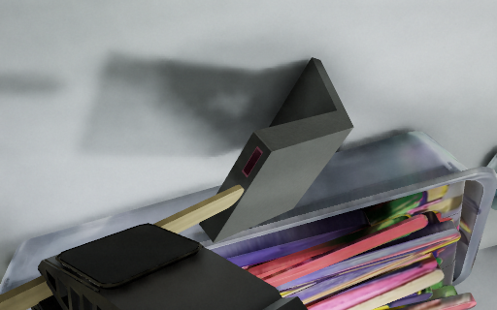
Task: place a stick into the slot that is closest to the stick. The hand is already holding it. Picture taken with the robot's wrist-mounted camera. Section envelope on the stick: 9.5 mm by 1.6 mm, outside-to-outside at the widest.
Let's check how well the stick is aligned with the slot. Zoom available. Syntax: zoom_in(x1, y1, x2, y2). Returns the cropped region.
zoom_in(150, 70, 320, 240)
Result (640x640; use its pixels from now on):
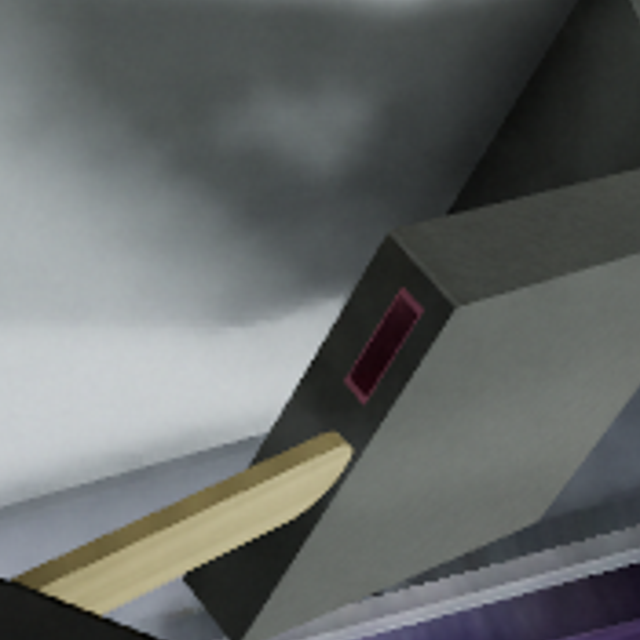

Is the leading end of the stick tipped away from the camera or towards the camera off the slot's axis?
away

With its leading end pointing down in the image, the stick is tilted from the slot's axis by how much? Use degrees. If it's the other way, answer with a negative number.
-4

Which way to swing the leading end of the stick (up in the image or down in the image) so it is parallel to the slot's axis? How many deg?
down, 4°

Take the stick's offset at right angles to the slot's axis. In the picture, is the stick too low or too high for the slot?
It's too low in the picture.

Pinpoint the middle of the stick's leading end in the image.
[337, 463]

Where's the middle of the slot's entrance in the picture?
[383, 346]

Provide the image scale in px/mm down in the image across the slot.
11.6

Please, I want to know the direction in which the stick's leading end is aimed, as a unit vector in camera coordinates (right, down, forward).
[0.62, -0.26, 0.74]

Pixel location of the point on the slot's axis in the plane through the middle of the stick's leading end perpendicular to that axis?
[317, 366]

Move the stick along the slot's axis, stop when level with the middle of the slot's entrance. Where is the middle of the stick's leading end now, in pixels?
[402, 439]

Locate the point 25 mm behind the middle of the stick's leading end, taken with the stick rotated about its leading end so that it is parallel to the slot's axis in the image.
[104, 546]
